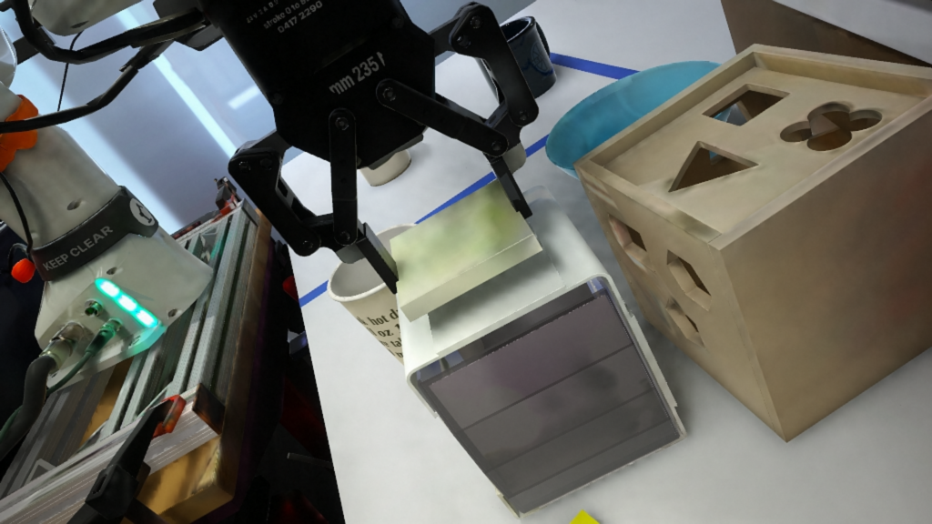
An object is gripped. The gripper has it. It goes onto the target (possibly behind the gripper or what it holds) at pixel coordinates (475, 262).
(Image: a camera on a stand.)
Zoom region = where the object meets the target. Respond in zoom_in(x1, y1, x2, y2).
zoom_in(290, 110, 660, 480)
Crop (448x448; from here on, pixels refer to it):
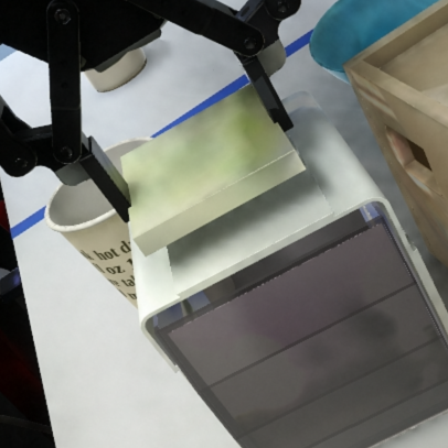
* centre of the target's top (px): [224, 184]
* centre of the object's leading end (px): [208, 171]
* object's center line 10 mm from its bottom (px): [197, 154]
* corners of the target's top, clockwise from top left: [143, 165], [267, 96], [335, 211], [167, 300]
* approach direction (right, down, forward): [0.46, 0.73, 0.50]
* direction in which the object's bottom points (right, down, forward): [0.48, 0.74, 0.48]
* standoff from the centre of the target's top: 15.7 mm
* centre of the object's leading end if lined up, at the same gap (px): [208, 160]
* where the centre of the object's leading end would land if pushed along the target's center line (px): [224, 196]
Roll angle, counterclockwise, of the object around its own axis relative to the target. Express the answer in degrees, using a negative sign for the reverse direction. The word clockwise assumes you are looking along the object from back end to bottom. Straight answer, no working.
1.2
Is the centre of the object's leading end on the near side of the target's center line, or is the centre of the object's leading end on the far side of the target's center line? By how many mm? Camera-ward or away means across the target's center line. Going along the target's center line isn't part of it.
near side, 9.0 mm
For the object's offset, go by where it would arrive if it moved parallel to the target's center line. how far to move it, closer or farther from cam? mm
farther, 9.0 mm
